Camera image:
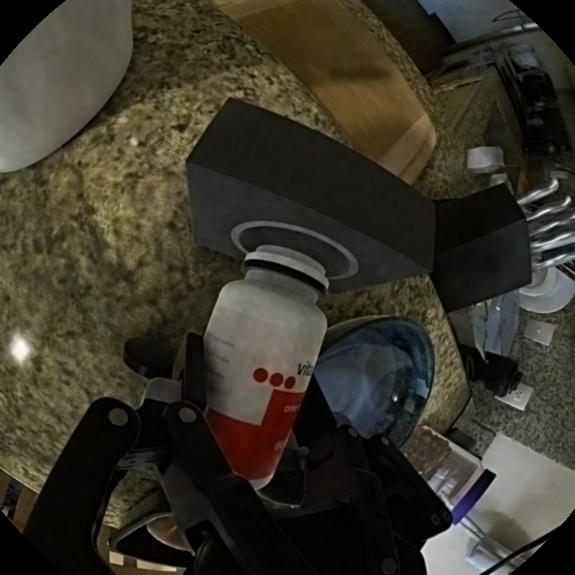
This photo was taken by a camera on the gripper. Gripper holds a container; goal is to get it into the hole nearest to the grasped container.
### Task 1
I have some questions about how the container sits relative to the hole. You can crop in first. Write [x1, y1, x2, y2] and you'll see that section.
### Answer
[110, 240, 440, 570]
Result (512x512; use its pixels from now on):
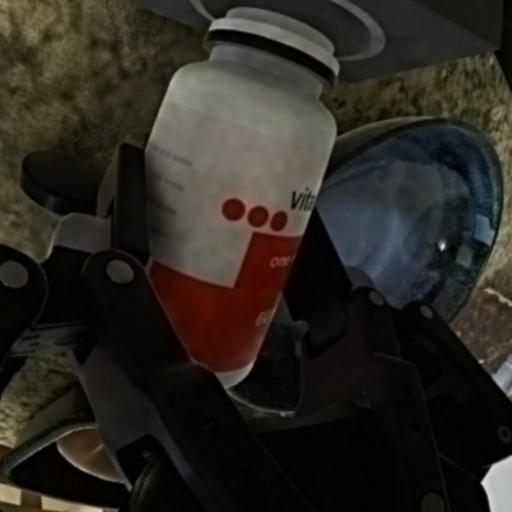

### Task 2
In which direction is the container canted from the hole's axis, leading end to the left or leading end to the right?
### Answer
Right

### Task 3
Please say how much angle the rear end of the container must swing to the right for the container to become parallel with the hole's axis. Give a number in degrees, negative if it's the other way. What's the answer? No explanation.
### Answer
+3

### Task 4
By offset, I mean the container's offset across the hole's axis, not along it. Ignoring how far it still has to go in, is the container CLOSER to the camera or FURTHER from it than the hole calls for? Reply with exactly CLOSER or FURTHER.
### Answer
FURTHER

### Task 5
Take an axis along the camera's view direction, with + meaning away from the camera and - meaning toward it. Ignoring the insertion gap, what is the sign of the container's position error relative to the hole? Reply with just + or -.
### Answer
+

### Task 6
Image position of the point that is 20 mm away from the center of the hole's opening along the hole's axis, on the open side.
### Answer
(265, 88)

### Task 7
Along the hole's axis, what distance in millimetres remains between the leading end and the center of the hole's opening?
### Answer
2.2 mm

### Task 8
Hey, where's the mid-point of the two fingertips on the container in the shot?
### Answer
(208, 188)

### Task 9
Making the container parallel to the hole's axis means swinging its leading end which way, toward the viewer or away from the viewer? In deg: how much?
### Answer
1° away

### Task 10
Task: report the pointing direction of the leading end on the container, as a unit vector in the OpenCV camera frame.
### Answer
[0.32, -0.93, 0.20]

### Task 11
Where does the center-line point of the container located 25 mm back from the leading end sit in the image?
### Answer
(252, 112)

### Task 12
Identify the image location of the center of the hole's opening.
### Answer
(284, 23)

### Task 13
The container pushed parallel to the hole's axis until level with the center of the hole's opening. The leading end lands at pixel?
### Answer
(281, 27)

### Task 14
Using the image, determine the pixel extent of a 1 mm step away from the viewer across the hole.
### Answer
1.2
